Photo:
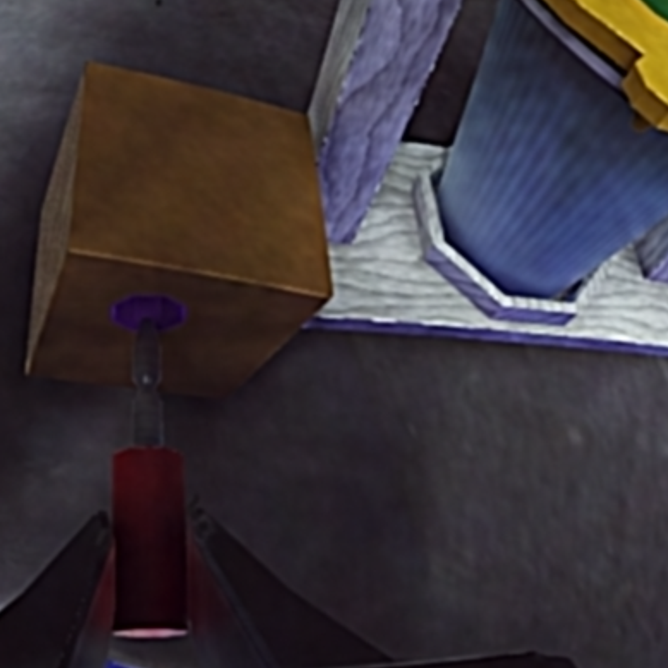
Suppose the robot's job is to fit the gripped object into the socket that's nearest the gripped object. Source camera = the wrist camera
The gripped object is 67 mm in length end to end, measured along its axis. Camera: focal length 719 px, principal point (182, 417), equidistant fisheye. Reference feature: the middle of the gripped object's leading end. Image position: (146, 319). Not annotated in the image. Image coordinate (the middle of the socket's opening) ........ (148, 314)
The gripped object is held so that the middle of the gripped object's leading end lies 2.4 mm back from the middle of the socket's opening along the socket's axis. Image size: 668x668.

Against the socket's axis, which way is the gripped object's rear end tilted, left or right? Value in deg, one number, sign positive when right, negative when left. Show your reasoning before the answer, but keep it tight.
Leading end at (146, 319)
50 mm back along its center line: (148, 545)
If it were straight, that would be at (144, 547)
The difference has a component of 4.1 px right
At about 5.17 px/mm, that's 4.1 / 5.17 = 0.8 mm
Its rear end leans asin(0.8 / 50) = 1° that way, so its leading end points left
Answer: 1

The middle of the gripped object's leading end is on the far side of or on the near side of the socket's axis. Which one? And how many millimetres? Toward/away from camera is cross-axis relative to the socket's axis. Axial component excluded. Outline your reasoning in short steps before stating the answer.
Leading end at (146, 319), socket at (148, 314)
Gap along the axis ≈ 2.4 mm
Pushed straight in, it lands at (146, 310)
Its miss has a component of 4.0 px to the near side
Scale that way ≈ 2.19 px/mm
Offset = 4.0 / 2.19 = 1.8 mm
Answer: 1.8 mm to the near side

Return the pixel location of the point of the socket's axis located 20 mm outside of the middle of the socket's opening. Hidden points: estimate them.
(147, 397)

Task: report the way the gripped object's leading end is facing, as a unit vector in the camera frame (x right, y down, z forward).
[-0.03, -0.92, 0.39]

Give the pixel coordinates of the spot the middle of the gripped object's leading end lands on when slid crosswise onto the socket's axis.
(148, 323)
